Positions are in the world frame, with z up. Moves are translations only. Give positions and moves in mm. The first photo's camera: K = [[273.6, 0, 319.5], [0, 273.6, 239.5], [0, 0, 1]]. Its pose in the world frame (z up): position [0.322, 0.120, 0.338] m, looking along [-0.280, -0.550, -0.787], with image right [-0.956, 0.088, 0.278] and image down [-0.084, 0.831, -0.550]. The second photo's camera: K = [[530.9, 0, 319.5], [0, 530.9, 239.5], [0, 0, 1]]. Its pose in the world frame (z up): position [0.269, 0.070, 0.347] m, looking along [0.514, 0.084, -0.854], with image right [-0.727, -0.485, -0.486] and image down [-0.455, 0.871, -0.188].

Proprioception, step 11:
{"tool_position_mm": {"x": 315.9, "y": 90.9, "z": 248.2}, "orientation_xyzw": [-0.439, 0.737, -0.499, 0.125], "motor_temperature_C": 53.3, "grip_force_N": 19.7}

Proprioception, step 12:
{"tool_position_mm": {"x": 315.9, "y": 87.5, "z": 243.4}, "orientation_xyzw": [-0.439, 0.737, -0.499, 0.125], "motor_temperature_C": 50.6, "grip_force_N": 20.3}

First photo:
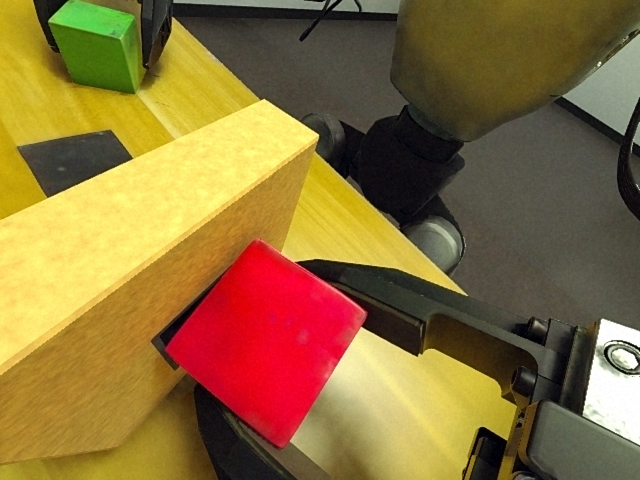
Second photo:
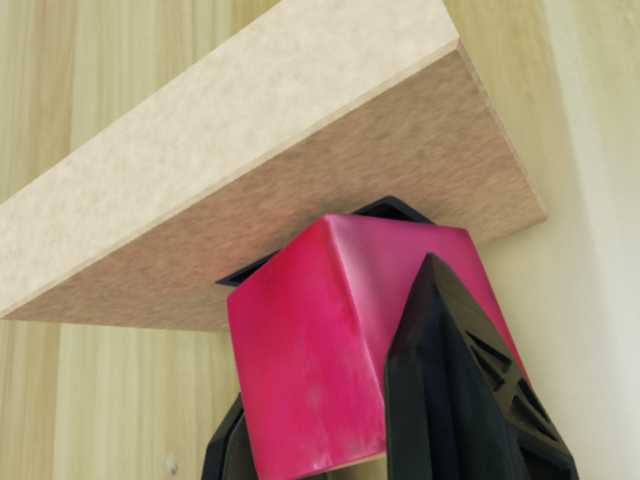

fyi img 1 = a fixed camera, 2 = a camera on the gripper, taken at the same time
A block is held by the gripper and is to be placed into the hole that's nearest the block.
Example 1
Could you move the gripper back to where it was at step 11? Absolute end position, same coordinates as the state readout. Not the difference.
{"x": 315.9, "y": 90.9, "z": 248.2}
